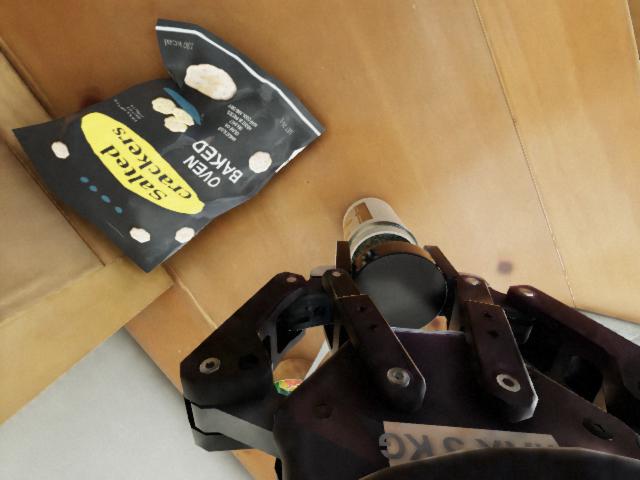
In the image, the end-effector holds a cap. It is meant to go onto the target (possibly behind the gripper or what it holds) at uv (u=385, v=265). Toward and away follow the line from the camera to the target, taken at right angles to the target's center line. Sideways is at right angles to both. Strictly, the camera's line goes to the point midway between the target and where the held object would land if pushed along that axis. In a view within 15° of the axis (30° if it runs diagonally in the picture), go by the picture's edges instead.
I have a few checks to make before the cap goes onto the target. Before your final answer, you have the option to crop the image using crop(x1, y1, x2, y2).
crop(310, 210, 470, 370)
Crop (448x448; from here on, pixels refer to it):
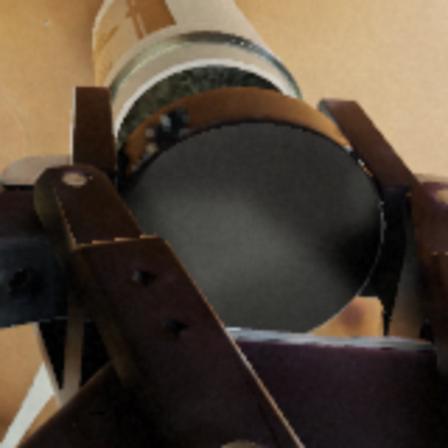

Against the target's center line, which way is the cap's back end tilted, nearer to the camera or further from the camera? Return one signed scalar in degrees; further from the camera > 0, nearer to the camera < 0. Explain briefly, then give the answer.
If it were straight, the cap would be seen about 29° from end-on
It's seen about 33° from end-on
Its back end leans 33 - 29 = 4° further from the camera, so its leading end points nearer to the camera
=> 4
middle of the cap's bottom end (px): [229, 203]
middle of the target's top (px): [210, 156]
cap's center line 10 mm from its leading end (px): [240, 235]
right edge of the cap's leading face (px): [356, 162]
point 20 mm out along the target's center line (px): [227, 203]
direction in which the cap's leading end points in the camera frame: [0.04, -0.39, 0.92]
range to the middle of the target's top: 16.5 cm
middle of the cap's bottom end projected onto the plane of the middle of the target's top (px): [213, 159]
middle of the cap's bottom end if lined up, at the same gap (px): [226, 200]
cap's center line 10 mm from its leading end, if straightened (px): [239, 231]
